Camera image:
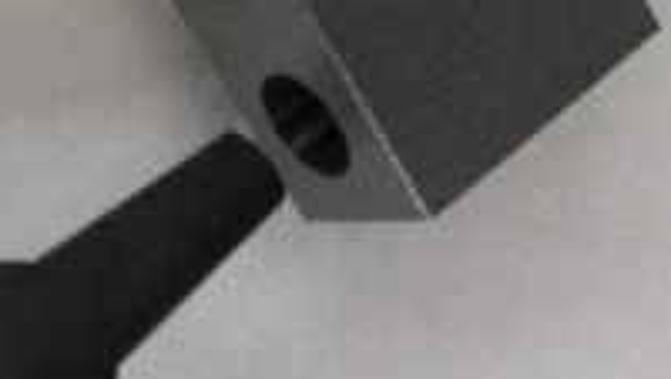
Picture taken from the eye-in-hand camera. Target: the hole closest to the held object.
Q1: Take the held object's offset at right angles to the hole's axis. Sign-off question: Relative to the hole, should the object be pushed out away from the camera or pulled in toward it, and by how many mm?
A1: In toward the camera, 2 mm

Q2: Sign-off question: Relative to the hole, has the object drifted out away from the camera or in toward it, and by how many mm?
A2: Out away from the camera, 2 mm

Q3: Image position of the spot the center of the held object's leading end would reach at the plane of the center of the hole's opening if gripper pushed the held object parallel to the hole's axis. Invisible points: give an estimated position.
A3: (300, 131)

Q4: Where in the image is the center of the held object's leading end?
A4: (252, 168)

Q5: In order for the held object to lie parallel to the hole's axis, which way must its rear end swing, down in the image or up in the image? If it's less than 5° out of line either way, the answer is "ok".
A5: ok

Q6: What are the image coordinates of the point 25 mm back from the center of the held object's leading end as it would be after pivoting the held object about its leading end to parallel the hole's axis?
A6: (77, 304)

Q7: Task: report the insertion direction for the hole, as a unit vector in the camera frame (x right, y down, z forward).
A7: [0.72, -0.55, 0.42]

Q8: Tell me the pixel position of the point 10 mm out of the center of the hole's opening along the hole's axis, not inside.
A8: (238, 177)

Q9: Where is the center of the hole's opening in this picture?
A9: (305, 125)

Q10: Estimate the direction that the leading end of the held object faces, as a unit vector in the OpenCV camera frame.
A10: [0.71, -0.56, 0.42]

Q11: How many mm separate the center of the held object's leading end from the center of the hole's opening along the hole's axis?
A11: 7 mm

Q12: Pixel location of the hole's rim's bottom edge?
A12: (343, 175)

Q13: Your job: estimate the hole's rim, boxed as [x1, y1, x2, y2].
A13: [261, 73, 349, 177]

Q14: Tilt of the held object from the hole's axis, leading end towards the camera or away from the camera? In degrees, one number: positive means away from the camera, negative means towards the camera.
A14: 0

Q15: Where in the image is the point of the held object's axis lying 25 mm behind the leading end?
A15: (80, 308)
